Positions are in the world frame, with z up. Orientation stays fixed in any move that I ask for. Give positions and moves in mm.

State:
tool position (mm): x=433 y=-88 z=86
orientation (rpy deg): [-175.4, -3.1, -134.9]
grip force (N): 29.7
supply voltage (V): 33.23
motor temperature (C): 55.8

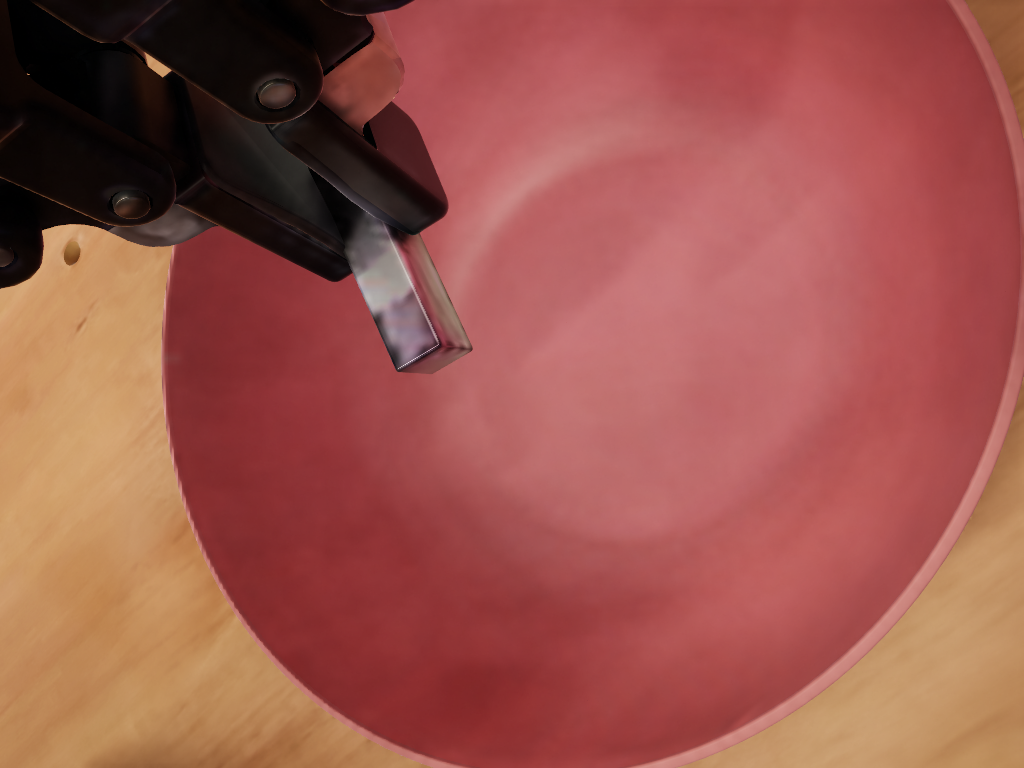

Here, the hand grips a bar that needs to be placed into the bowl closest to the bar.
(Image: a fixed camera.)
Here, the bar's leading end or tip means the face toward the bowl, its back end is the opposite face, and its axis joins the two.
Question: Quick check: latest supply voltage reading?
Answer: 33.23 V
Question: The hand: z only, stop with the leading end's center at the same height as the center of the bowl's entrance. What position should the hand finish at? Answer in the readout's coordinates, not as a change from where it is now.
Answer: x=433 y=-88 z=69
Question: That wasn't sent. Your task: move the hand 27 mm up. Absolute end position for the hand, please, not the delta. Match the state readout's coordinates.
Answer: x=433 y=-88 z=113
